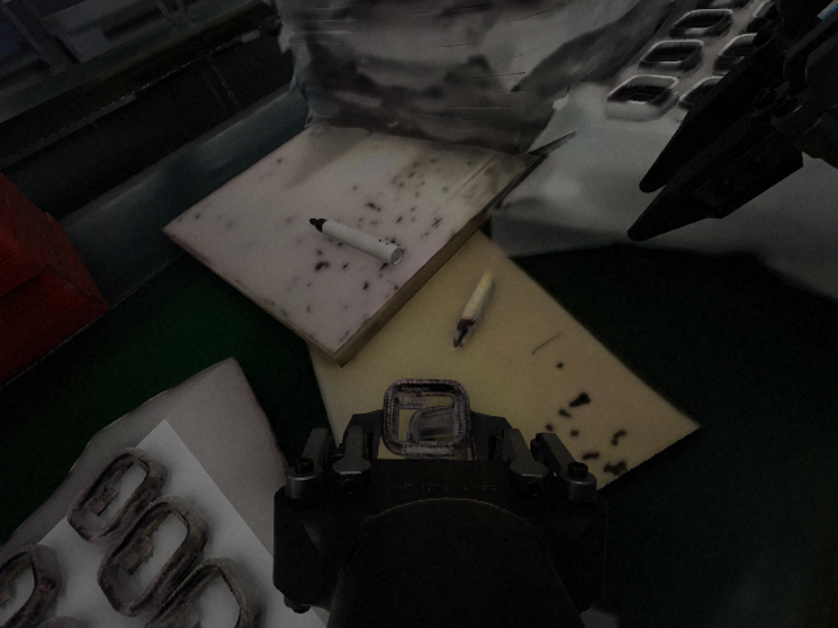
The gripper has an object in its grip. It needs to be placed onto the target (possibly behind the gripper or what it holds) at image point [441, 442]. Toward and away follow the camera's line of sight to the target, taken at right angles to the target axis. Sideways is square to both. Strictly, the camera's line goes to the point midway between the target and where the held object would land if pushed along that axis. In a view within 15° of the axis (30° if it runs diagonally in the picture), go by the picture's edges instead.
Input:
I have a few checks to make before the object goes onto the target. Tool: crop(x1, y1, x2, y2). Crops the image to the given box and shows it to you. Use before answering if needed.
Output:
crop(360, 320, 580, 540)
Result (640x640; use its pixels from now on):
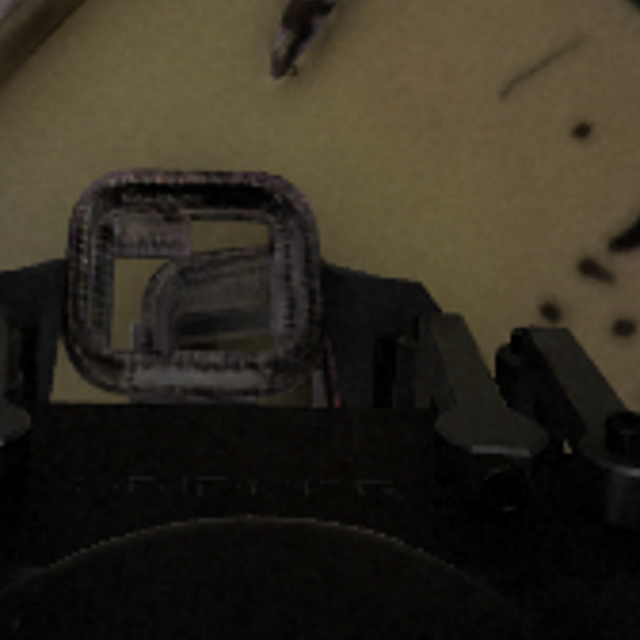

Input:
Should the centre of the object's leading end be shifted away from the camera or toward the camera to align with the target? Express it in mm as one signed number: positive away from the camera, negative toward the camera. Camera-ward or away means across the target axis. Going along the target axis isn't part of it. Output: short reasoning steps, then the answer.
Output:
Leading end at [192, 289], target at [237, 355]
Gap along the axis ≈ 10.8 mm
Pushed straight on, it lands at [204, 312]
Its miss has a component of 53.4 px away from the camera
Scale that way ≈ 4.64 px/mm
Offset = 53.4 / 4.64 = 11.5 mm
Answer: -11.5

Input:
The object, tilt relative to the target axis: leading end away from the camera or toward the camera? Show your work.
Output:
Leading end at [192, 289]
10 mm back along its center line: [194, 267]
If it were straight, that would be at [179, 266]
The difference has a component of 6.6 px toward the camera
At about 4.66 px/mm, that's 6.6 / 4.66 = 1.4 mm
Its upper end leans asin(1.4 / 10) = 8° that way, so its leading end points away from the camera
Answer: Away

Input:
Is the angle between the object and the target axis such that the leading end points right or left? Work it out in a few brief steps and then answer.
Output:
Leading end at [192, 289]
10 mm back along its center line: [194, 267]
If it were straight, that would be at [179, 266]
The difference has a component of 12.8 px right
At about 5.27 px/mm, that's 12.8 / 5.27 = 2.4 mm
Its upper end leans asin(2.4 / 10) = 14° that way, so its leading end points left
Answer: Left
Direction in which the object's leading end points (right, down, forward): [-0.03, 0.64, 0.77]
